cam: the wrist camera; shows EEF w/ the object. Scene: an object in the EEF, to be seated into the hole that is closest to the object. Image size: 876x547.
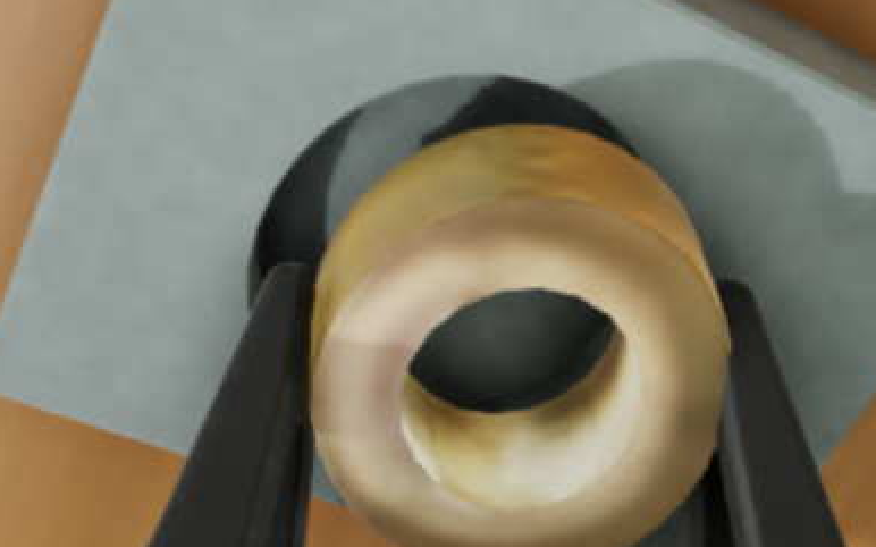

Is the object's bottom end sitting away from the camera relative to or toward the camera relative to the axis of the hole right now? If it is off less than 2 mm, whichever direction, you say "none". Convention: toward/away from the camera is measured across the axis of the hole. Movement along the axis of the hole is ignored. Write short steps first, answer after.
Leading end at (505, 316), hole at (457, 281)
Gap along the axis ≈ 3.4 mm
Pushed straight in, it lands at (503, 301)
Its miss has a component of 25.4 px away from the camera
Scale that way ≈ 7.78 px/mm
Offset = 25.4 / 7.78 = 3.3 mm
Final answer: Away

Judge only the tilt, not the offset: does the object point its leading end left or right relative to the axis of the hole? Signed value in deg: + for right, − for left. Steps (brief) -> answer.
Leading end at (505, 316)
10 mm back along its center line: (505, 364)
If it were straight, that would be at (512, 363)
The difference has a component of 7.1 px left
At about 9.61 px/mm, that's 7.1 / 9.61 = 0.7 mm
Its rear end leans asin(0.7 / 10) = 4° that way, so its leading end points right
Final answer: +4

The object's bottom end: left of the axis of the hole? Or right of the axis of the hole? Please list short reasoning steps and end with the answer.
Leading end at (505, 316), hole at (457, 281)
Gap along the axis ≈ 3.4 mm
Pushed straight in, it lands at (503, 301)
Its miss has a component of 43.3 px right
Scale that way ≈ 8.89 px/mm
Offset = 43.3 / 8.89 = 4.9 mm
Final answer: Right
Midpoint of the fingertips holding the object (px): (512, 289)
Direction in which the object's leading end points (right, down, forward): [-0.04, -0.49, 0.87]
